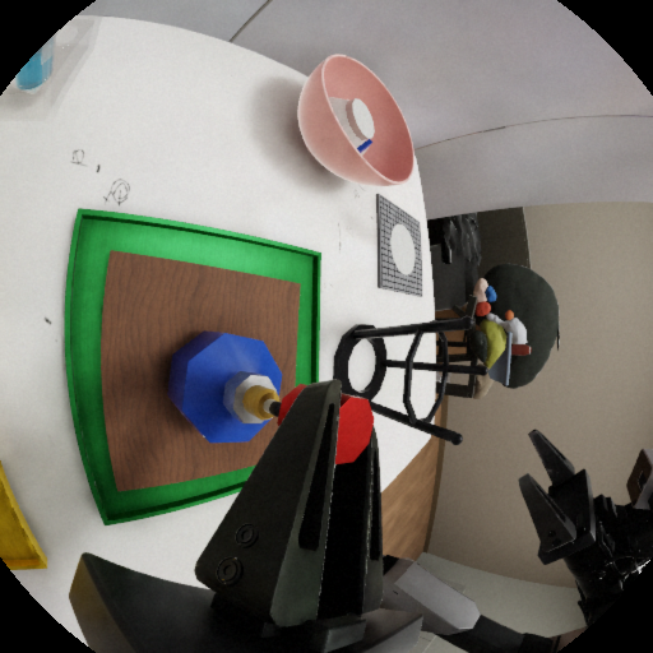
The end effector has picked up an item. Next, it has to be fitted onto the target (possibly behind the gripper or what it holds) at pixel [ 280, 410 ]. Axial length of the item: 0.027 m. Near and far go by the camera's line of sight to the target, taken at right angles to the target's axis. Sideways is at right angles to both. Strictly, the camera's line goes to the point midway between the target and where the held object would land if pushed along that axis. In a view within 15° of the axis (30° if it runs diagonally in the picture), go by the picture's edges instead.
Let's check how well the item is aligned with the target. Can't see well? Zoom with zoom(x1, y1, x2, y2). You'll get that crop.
zoom(240, 360, 370, 490)
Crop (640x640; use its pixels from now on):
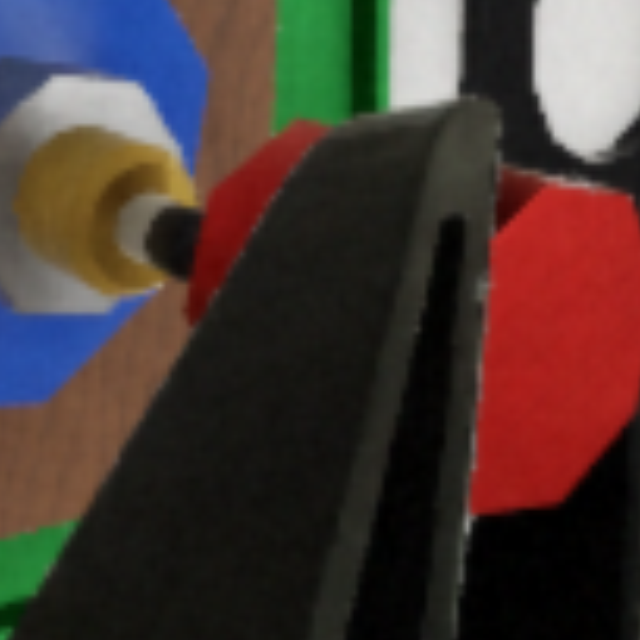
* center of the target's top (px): (200, 249)
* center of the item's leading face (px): (308, 264)
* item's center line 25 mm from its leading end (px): (534, 346)
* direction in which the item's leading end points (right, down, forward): [-0.70, -0.02, 0.72]
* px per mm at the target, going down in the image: 10.5
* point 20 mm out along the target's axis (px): (346, 307)
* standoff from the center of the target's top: 16.3 mm
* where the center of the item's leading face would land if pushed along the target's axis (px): (191, 219)
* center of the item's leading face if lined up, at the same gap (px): (316, 295)
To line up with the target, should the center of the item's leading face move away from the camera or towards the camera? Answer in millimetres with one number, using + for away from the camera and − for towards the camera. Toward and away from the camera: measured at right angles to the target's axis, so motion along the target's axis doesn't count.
2.3
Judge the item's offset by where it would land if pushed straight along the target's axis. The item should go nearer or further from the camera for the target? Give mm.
Further, 2.3 mm.
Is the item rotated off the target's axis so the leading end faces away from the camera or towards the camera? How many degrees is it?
away, 1.7 degrees
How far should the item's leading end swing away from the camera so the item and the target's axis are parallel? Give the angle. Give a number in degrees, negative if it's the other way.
-1.7
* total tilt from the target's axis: 1.9 degrees
